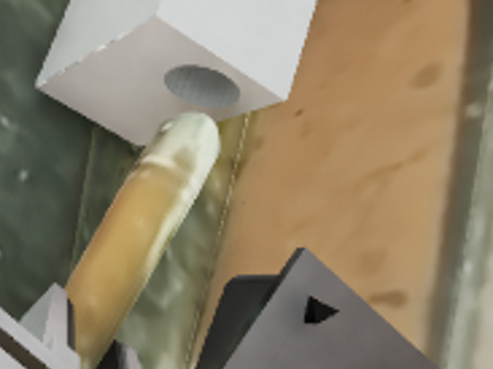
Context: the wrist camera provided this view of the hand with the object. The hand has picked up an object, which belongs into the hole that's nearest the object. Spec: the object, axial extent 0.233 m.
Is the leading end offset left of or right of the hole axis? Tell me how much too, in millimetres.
Right, 3 mm

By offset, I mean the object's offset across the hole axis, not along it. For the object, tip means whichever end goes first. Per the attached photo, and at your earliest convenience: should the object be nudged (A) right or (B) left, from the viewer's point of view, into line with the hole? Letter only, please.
B

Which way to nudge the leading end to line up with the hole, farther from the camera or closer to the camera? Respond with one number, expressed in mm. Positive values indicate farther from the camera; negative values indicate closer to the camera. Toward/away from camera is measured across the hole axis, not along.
1

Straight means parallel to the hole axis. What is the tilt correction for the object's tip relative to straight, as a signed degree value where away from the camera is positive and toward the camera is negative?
-2°

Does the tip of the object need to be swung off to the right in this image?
No.

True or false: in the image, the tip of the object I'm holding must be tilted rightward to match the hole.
False
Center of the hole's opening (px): (201, 87)
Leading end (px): (199, 122)
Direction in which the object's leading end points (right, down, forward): [0.50, -0.81, 0.30]

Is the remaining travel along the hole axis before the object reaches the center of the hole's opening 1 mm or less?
No
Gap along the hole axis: 12 mm
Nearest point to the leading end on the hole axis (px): (189, 121)
